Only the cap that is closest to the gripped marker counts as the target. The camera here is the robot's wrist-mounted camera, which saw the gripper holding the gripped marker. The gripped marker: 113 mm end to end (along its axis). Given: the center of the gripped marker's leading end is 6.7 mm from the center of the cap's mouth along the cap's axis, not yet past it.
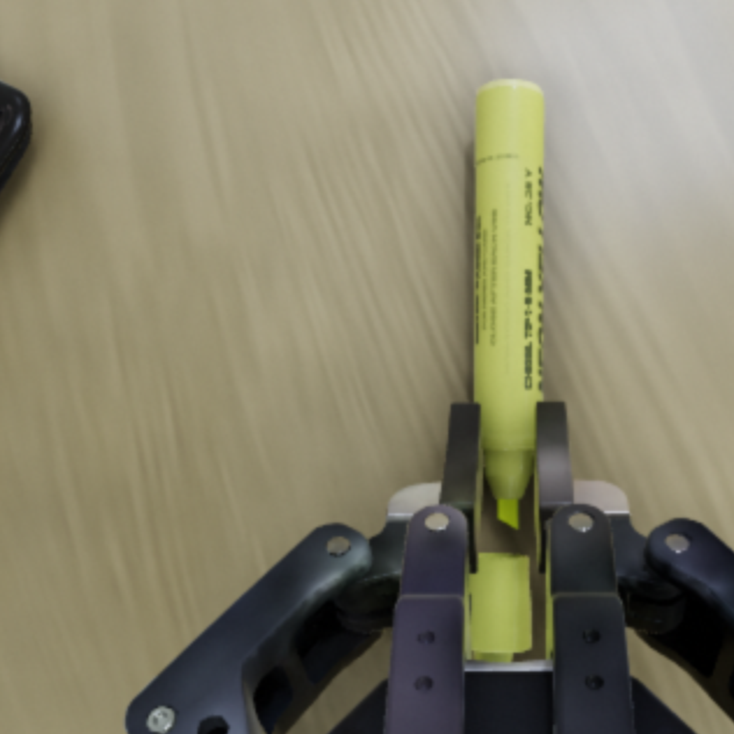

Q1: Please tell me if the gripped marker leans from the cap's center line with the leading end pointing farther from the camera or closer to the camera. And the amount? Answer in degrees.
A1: 4° farther
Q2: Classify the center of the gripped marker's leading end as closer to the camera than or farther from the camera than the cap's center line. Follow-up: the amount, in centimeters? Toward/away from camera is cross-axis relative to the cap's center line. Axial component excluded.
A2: Unclear from this view: probably between 0.80 cm closer and 1.80 cm farther. I'd look again from closer, or from another side.
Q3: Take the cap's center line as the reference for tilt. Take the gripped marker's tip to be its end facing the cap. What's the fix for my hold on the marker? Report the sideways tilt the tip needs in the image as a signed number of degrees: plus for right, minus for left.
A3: -3°
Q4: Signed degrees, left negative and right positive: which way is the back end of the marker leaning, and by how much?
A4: -3°
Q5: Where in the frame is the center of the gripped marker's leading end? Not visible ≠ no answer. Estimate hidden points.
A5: (512, 528)
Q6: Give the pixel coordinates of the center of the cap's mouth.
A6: (498, 555)
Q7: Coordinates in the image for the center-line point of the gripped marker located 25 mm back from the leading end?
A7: (512, 426)
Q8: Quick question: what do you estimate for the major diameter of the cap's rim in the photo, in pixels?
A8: 53
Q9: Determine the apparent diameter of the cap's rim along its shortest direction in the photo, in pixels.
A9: 5
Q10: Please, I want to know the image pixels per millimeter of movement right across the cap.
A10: 4.1
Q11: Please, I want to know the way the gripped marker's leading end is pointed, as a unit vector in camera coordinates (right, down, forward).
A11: [0.00, 1.00, 0.04]
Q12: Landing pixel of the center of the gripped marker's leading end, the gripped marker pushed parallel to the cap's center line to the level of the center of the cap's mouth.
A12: (510, 555)
